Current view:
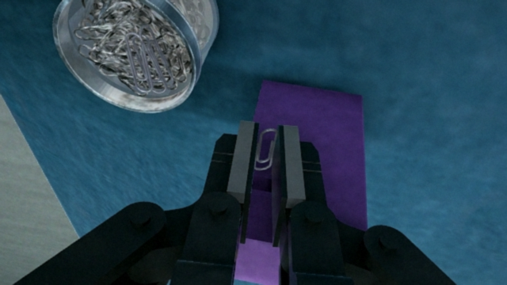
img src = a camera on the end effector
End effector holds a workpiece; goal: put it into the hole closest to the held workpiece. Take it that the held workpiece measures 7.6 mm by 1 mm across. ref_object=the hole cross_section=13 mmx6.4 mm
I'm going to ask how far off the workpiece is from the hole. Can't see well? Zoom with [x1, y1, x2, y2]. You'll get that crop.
[190, 100, 320, 230]
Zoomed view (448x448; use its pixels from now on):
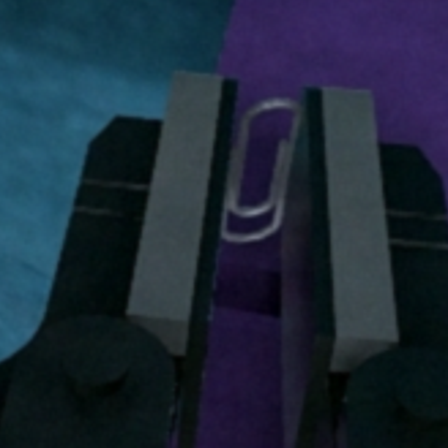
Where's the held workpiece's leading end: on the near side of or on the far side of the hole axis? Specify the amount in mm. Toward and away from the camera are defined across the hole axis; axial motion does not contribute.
Far side, 7 mm
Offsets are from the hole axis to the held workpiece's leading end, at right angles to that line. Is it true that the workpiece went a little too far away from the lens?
Yes
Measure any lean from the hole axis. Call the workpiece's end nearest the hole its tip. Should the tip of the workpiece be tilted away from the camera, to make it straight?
No
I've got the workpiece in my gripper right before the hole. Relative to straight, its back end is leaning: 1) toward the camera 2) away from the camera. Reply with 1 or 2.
1
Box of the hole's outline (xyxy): [199, 259, 320, 323]
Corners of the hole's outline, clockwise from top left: (209, 259), (320, 279), (313, 323), (199, 303)
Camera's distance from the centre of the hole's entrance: 15.3 cm
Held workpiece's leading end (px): (246, 239)
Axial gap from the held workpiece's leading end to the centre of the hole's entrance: 1 mm
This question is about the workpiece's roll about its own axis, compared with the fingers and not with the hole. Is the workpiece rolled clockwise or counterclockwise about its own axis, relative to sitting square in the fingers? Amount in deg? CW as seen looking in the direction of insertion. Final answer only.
Counterclockwise, 15°
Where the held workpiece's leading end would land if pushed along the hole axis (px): (246, 244)
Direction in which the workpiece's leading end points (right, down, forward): [-0.06, 0.54, 0.84]
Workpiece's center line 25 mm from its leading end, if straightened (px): (266, 89)
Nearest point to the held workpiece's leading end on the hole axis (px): (261, 286)
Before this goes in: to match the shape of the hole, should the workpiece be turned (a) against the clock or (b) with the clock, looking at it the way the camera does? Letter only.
b
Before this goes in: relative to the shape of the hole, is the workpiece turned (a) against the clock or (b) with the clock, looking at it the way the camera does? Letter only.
a
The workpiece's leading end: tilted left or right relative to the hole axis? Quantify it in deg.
Left, 1°
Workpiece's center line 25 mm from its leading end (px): (266, 122)
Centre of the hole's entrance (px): (260, 291)
